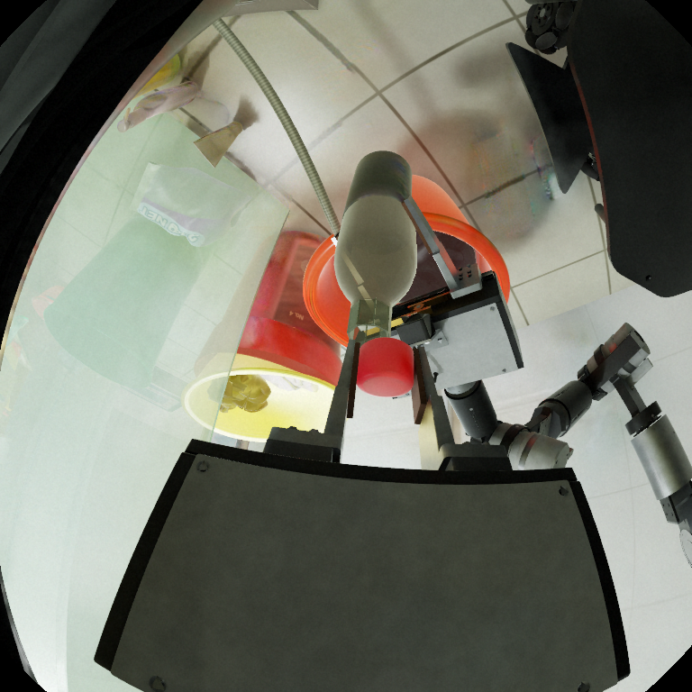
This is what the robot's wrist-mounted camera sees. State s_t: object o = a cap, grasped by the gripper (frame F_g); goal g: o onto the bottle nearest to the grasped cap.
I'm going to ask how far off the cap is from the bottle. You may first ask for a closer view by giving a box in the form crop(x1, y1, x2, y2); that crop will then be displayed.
crop(310, 270, 470, 430)
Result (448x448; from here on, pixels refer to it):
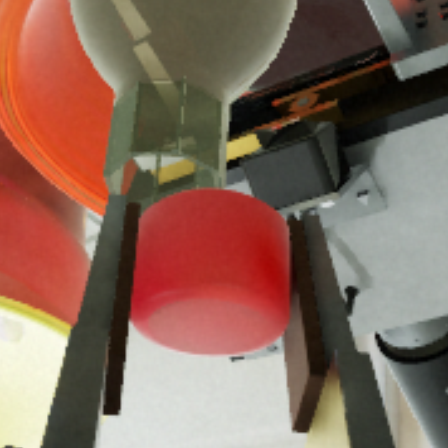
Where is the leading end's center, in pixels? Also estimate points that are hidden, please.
(213, 227)
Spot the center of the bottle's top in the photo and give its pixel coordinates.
(164, 188)
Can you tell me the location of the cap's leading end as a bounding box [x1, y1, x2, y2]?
[139, 183, 286, 265]
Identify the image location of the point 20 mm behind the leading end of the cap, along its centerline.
(209, 314)
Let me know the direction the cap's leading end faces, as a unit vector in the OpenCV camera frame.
[0.11, -0.83, 0.55]
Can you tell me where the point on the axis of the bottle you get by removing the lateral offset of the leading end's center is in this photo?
(161, 218)
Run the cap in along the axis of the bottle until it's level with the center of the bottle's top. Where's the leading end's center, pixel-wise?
(214, 197)
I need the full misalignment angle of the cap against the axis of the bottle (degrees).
1°
